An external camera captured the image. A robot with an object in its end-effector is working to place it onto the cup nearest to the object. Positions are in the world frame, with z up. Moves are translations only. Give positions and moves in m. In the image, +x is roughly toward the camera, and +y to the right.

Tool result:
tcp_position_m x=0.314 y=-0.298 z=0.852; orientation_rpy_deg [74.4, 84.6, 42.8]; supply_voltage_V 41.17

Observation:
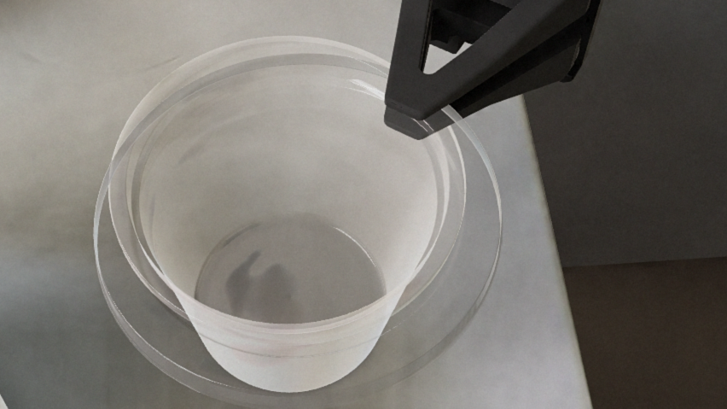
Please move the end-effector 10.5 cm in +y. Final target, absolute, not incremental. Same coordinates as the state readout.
x=0.314 y=-0.193 z=0.852
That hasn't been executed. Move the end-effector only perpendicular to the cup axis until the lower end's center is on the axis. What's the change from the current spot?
x=-0.022 y=-0.004 z=0.000
